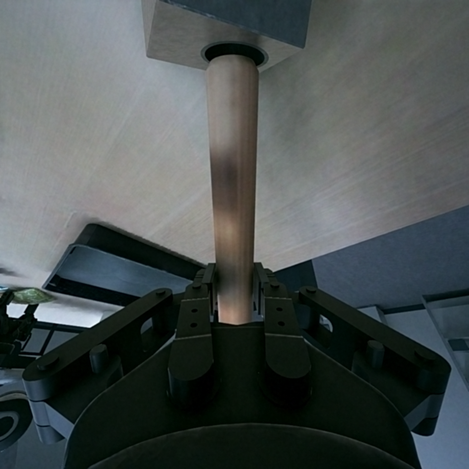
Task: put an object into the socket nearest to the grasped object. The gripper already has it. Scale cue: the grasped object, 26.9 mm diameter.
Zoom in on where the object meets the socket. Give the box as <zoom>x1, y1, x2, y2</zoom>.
<zoom>120, 30, 360, 270</zoom>
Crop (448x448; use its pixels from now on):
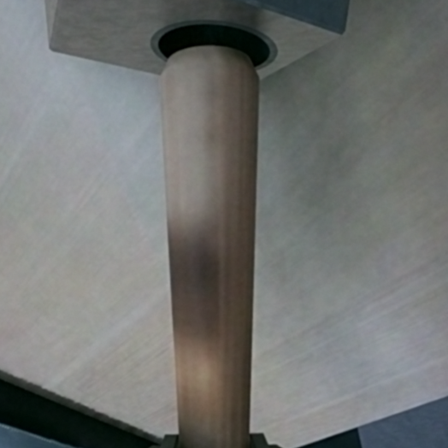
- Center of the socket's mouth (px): (214, 51)
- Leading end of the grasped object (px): (209, 63)
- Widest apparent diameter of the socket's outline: 113 px
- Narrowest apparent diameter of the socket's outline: 47 px
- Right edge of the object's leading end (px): (254, 63)
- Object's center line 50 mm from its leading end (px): (211, 261)
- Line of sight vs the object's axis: 72°
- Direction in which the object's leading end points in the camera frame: [-0.01, -0.92, -0.39]
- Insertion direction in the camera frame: [0.05, -0.92, -0.39]
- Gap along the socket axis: 1.7 mm
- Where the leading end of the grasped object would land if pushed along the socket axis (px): (209, 55)
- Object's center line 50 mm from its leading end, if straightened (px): (201, 260)
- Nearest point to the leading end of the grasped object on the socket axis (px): (213, 59)
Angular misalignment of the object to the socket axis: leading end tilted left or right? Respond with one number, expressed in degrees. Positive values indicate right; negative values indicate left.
-4
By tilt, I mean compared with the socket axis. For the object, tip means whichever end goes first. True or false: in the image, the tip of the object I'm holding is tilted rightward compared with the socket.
False
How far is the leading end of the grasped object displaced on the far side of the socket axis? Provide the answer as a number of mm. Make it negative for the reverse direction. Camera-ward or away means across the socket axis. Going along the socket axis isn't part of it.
+2.9
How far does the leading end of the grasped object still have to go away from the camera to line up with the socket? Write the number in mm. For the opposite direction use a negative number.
-2.9
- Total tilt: 4°
